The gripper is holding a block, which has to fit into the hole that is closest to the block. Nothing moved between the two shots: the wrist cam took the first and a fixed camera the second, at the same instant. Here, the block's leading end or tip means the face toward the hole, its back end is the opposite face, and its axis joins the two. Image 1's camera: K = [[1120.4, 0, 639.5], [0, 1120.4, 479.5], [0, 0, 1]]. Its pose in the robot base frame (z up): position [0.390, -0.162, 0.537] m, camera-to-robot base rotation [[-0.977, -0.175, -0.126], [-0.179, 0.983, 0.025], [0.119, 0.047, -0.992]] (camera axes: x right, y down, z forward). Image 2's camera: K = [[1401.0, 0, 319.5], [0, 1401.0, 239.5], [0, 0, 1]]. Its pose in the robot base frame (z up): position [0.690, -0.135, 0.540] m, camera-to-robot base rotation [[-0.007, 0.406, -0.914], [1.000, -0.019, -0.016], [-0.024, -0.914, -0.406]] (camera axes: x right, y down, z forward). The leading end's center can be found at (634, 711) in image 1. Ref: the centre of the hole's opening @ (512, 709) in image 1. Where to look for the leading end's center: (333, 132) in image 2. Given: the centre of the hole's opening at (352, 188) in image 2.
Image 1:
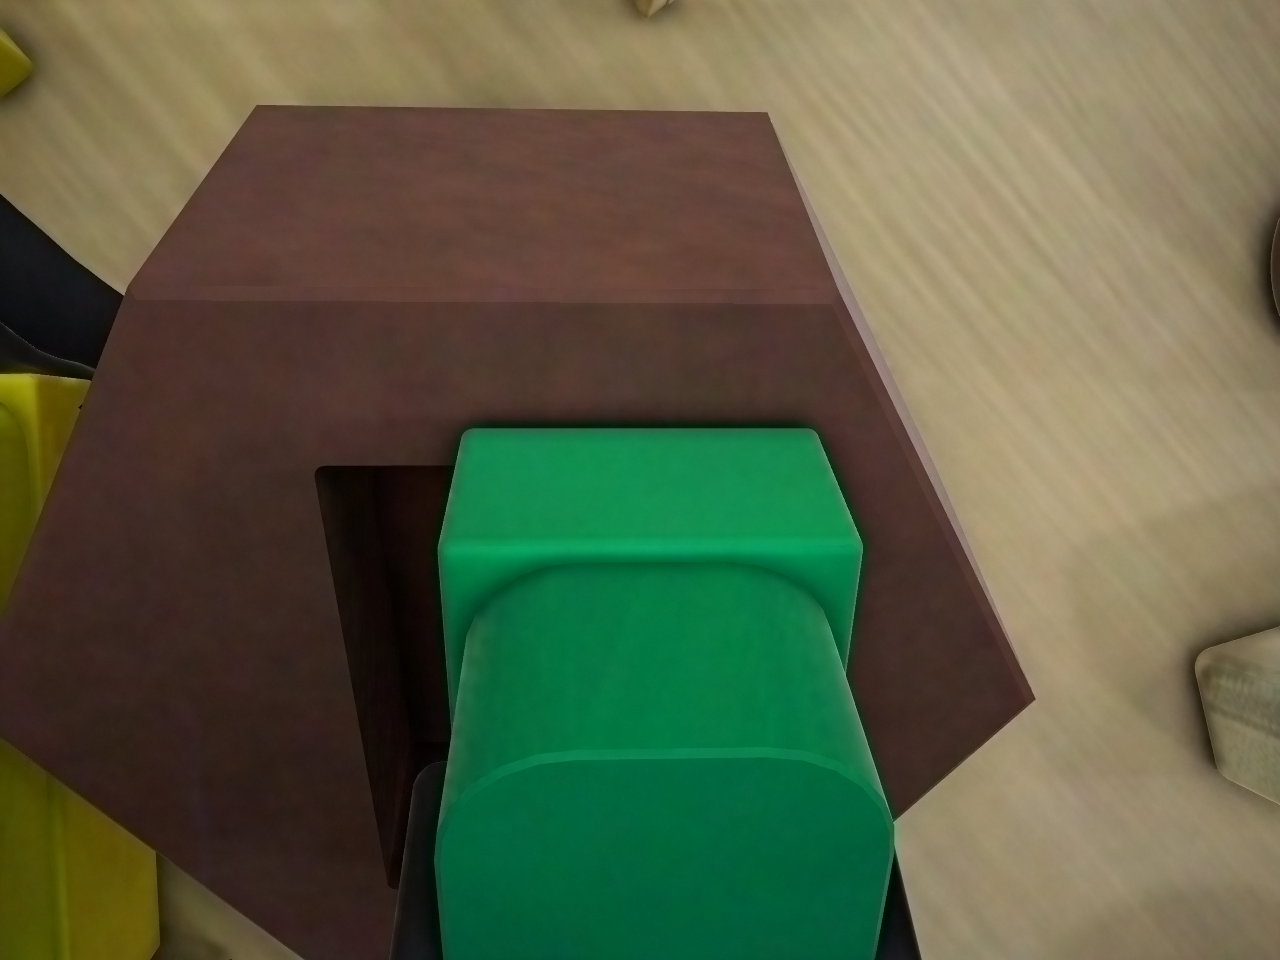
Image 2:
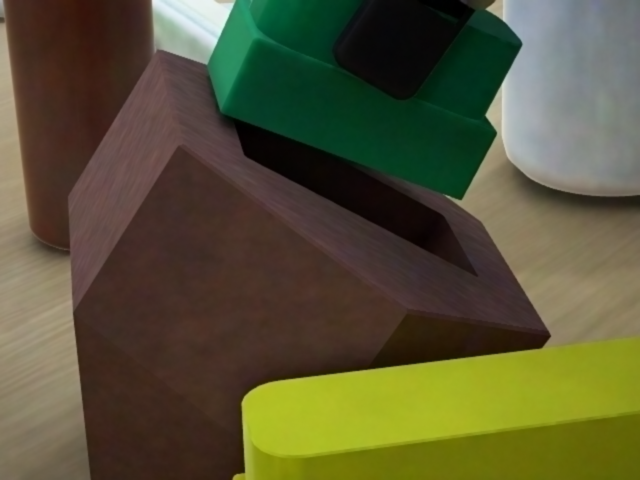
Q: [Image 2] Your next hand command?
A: Tilt the block's back end 7° to the right and 3° away from the viewer, pivoting on its leading end. Move the block 11.1 mm to the right and 9.1 mm toward the viewer. Then push it straight in.
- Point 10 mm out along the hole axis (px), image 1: (507, 785)
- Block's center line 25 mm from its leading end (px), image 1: (646, 916)
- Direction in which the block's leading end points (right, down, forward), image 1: [-0.04, -0.48, 0.88]
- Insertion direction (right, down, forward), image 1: [-0.04, -0.60, 0.80]
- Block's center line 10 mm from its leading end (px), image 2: (351, 95)
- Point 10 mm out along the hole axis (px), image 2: (375, 153)
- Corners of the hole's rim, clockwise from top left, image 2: (226, 99), (443, 215), (479, 278), (244, 156)
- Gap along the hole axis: 6.4 mm
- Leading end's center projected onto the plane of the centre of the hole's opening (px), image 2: (319, 153)
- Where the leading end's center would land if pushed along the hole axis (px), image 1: (632, 664)
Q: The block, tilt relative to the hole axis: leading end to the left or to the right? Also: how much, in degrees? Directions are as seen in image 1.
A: 0°
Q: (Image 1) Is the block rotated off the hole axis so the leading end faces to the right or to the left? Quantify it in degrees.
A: 0°
